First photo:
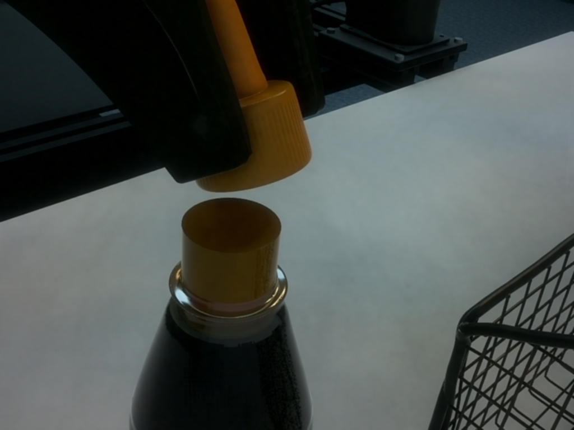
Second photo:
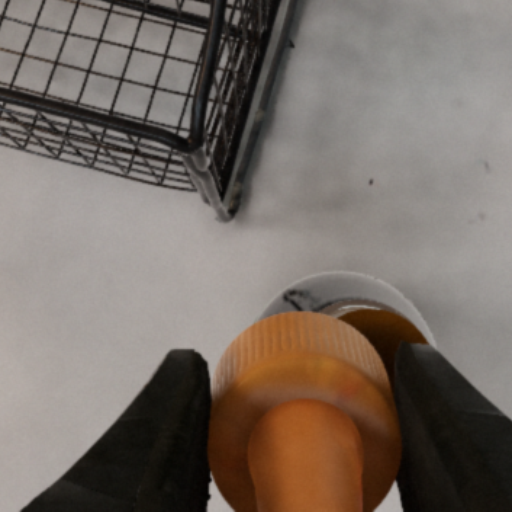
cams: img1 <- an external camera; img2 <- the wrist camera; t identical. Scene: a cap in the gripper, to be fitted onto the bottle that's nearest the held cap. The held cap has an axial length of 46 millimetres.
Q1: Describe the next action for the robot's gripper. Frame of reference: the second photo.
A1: Tilt the cap's rear end 21° toward the top of the picture, pivoting on its leading end. Shift the cap 14.0 mm right and 3.2 mm toward the top of the picture. Then guide it straight on.
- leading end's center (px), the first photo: (254, 169)
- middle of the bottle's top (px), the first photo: (231, 223)
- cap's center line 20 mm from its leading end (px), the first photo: (235, 95)
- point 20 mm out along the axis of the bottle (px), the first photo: (235, 153)
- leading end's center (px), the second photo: (299, 396)
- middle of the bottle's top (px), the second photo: (372, 375)
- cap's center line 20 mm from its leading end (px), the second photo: (305, 451)
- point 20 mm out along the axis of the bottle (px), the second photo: (387, 378)
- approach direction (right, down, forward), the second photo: [0.00, 0.22, 0.98]
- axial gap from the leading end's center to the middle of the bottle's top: 8.7 mm
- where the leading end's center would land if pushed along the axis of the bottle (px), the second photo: (298, 393)
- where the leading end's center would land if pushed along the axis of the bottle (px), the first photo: (252, 197)
